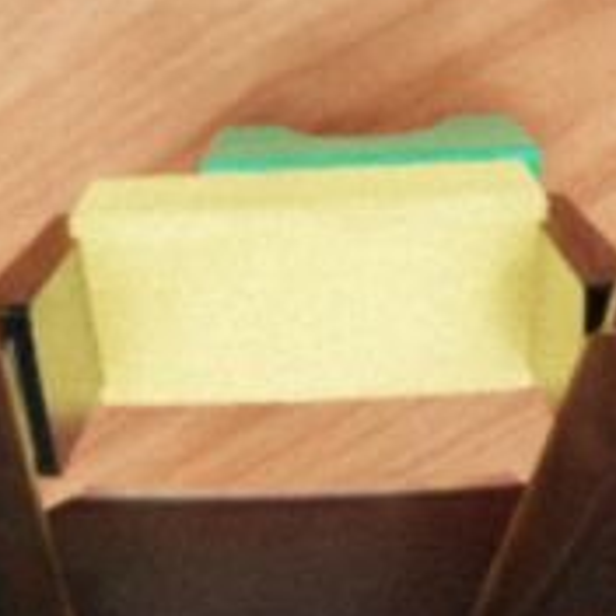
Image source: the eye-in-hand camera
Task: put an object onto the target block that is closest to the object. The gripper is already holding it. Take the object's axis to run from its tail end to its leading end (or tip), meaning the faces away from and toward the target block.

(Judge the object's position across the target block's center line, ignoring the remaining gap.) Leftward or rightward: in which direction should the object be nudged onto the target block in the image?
Rightward
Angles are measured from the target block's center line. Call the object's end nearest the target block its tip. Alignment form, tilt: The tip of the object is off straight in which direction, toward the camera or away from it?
The tip is off straight by 6° toward the camera.
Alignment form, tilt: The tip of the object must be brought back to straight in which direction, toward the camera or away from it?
The tip must be brought back 6° away from the camera.
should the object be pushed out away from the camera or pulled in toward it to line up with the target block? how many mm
pushed out away from the camera, 8.0 mm
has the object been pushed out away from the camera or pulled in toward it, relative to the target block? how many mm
pulled in toward the camera, 8.0 mm
